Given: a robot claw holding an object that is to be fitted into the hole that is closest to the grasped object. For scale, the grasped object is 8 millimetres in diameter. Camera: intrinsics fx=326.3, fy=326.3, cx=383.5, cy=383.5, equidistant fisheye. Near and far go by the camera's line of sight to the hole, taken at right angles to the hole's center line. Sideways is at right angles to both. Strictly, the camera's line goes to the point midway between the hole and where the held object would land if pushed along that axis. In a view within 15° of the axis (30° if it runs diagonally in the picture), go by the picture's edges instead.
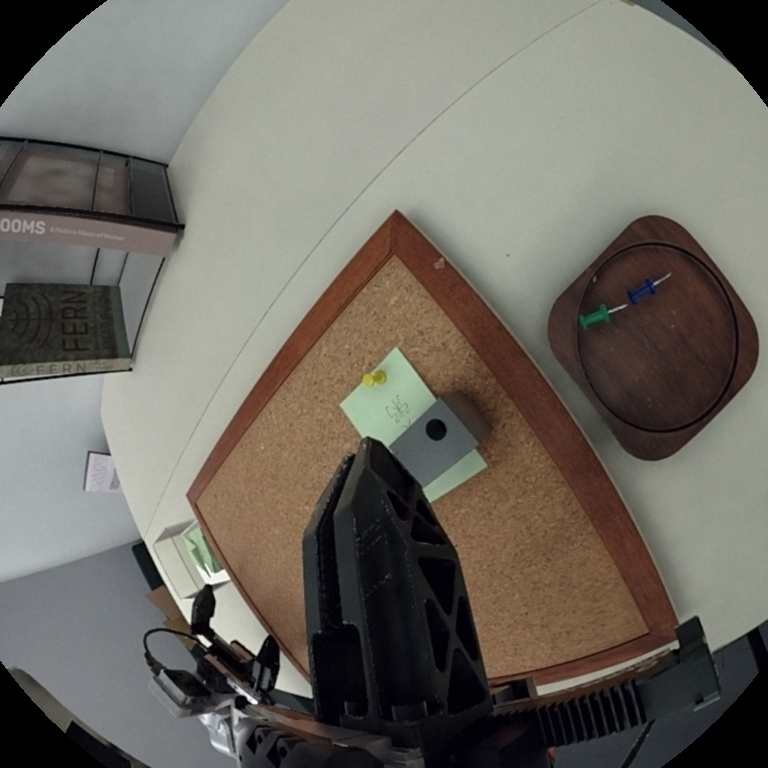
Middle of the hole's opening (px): (435,429)
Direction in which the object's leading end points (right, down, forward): [0.52, -0.12, 0.84]
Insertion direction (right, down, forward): [0.52, -0.10, 0.85]
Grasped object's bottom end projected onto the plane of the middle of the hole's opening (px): (432,432)
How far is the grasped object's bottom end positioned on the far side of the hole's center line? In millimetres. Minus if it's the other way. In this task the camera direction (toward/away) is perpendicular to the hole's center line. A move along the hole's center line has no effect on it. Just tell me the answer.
2.2
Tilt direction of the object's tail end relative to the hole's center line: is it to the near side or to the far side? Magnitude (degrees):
Unclear from this view: probably between 14.0° to the near side and 14.0° to the far side. I'd look again from closer, or from another side.
